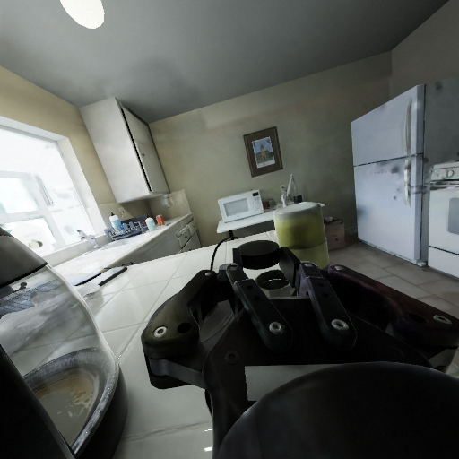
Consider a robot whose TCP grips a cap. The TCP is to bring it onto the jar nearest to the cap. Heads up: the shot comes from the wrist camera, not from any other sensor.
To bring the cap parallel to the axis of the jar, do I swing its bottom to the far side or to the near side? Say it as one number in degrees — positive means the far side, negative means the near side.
0
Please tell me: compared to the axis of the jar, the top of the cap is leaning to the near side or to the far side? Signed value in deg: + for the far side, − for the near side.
0
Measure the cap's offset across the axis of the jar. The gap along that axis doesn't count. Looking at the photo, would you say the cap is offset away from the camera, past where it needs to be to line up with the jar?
Yes
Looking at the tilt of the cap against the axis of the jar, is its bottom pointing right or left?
left
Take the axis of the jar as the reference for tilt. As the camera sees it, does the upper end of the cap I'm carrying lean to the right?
Yes
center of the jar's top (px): [273, 278]
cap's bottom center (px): [258, 259]
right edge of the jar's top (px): [293, 275]
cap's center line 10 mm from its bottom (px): [257, 250]
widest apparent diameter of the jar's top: 38 px
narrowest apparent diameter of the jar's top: 21 px
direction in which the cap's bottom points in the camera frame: [0.17, 0.96, 0.24]
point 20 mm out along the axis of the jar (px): [269, 261]
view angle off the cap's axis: 65 deg
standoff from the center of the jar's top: 0.0201 m
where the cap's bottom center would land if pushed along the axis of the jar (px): [262, 276]
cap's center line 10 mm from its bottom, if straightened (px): [256, 251]
